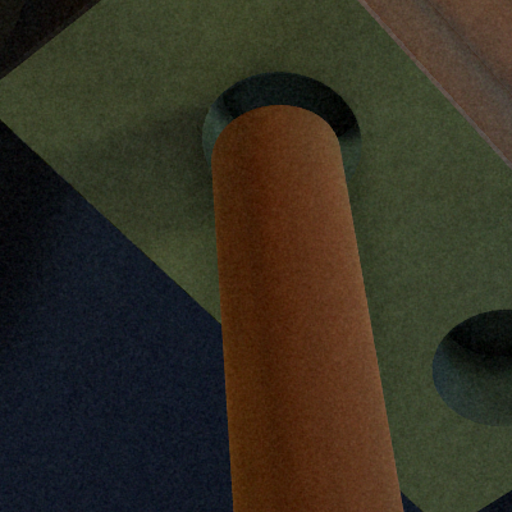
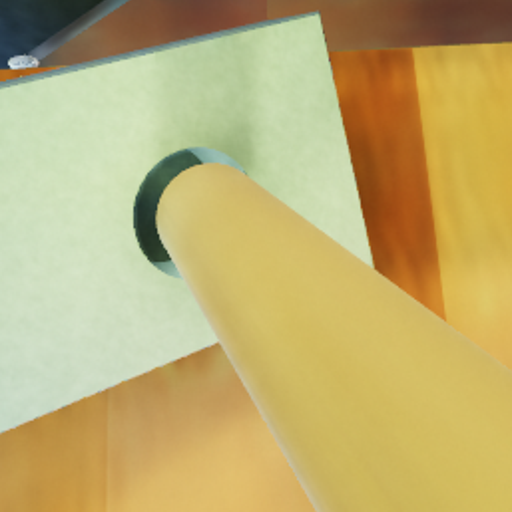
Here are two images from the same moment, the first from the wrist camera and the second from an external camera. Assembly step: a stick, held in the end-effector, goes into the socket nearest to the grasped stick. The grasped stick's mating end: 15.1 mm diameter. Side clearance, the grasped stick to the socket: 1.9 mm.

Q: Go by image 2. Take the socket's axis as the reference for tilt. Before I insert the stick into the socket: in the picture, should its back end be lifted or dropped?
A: Lifted
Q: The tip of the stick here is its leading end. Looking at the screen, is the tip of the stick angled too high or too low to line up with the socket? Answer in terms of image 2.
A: Too high
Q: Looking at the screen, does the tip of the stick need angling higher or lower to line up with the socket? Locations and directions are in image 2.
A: Lower
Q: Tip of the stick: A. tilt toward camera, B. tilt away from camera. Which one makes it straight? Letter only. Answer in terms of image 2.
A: A
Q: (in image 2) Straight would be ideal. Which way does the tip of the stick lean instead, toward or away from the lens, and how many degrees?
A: Away from the lens, 9°
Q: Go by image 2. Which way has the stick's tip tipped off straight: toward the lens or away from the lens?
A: Away from the lens, by 9°.
